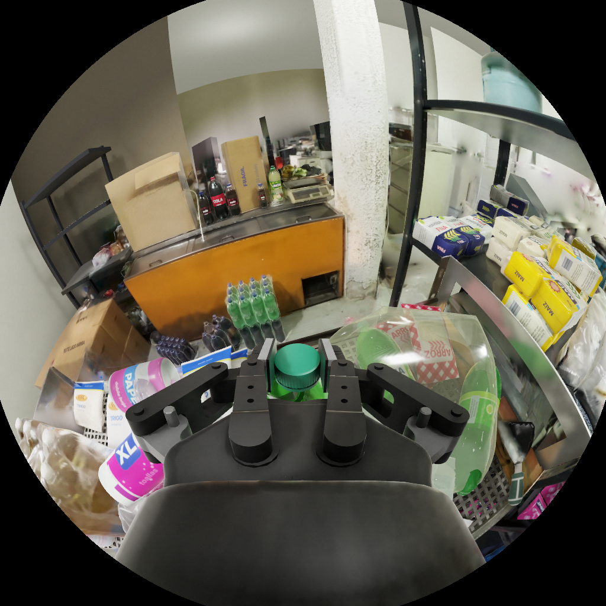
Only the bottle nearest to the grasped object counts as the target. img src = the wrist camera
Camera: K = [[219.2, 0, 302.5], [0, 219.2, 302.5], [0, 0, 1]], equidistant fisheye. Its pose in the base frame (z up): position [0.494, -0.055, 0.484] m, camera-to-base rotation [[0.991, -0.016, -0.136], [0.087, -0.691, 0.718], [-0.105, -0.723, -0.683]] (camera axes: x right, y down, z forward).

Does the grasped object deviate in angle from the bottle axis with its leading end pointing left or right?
Left
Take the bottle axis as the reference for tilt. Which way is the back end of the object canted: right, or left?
It's canted right.
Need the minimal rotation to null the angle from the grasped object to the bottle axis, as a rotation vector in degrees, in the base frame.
[13, -4, 0]
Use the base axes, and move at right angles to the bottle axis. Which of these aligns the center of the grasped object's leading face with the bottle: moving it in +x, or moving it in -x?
-x
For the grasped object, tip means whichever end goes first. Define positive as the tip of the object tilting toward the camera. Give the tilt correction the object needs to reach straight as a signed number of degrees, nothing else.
-10
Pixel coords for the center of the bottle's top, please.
(280, 382)
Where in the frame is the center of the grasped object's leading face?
(297, 374)
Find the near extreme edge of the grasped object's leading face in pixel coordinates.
(305, 391)
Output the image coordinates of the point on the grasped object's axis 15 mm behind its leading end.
(297, 359)
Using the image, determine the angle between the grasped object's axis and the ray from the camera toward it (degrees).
41°
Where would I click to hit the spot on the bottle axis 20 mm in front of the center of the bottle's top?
(274, 368)
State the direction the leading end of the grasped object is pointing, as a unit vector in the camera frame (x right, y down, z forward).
[0.01, 0.86, 0.51]
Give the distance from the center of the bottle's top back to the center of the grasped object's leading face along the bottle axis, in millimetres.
6 mm
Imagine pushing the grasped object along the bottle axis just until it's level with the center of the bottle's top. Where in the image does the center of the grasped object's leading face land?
(298, 377)
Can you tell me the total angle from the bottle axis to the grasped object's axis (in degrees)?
14°
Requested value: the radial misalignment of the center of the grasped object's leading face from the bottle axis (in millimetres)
14 mm
